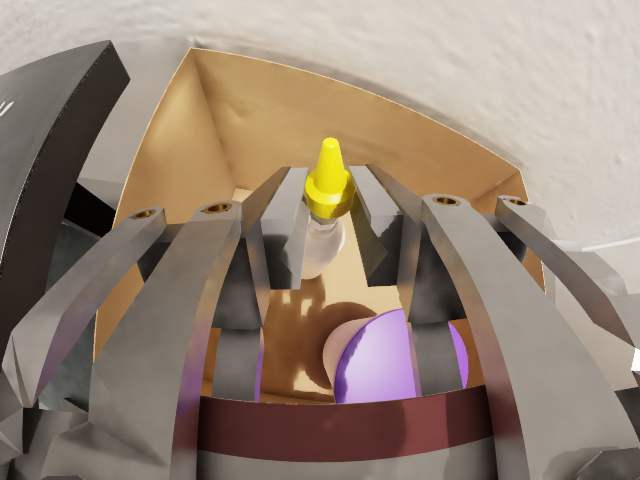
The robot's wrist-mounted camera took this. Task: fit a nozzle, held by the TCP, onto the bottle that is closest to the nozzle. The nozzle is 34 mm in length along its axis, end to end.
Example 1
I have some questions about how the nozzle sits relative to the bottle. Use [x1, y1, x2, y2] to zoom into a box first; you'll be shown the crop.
[290, 120, 420, 250]
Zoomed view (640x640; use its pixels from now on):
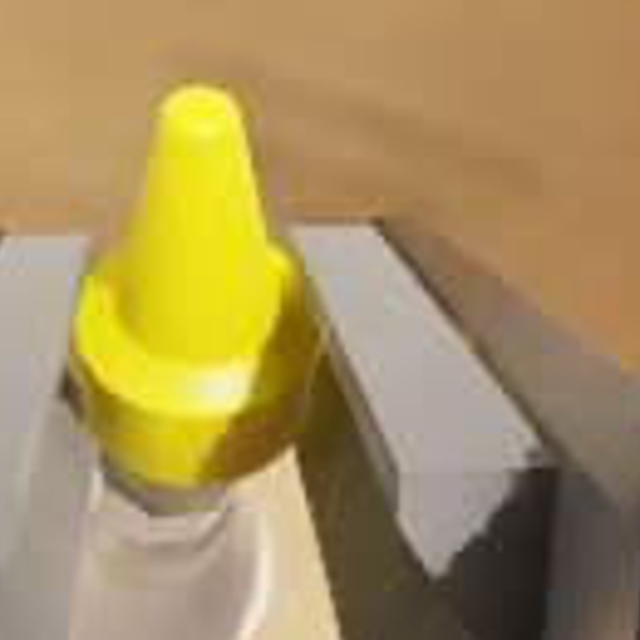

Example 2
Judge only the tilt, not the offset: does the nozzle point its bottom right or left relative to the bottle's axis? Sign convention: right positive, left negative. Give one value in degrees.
+11.1

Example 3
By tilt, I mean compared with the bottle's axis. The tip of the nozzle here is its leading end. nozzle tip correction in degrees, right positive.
-11.1

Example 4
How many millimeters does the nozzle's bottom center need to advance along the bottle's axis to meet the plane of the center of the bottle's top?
14 mm

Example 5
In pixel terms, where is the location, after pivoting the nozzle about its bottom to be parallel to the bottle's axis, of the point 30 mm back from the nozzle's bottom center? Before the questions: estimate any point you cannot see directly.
(262, 219)

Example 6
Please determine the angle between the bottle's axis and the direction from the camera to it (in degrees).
22.6°

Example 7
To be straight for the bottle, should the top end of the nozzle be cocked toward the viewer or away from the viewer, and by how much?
Toward the viewer, 8.5°

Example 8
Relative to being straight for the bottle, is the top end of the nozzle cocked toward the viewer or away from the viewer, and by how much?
Away from the viewer, 8.5°

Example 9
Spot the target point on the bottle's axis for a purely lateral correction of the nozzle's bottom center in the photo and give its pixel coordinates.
(192, 388)

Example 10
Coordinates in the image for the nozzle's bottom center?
(195, 393)

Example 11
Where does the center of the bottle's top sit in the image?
(170, 446)

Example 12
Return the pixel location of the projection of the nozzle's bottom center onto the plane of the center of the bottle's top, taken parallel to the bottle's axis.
(173, 450)

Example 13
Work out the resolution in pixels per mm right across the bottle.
10.3
